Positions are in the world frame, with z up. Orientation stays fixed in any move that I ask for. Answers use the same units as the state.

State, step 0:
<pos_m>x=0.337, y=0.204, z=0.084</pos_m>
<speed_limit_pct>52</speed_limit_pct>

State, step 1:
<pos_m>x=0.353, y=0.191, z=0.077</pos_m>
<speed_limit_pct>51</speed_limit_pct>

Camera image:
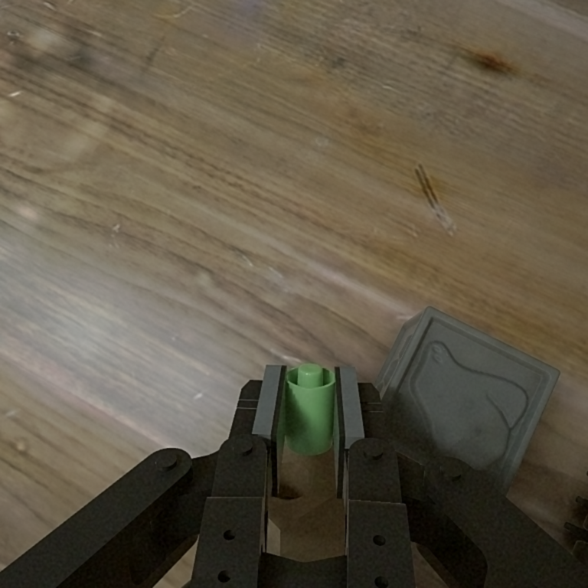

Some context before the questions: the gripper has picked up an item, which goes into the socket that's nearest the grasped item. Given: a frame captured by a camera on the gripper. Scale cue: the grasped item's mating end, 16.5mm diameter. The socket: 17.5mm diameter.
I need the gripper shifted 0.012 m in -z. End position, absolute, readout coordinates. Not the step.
x=0.353, y=0.191, z=0.065
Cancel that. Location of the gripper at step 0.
x=0.337, y=0.204, z=0.084
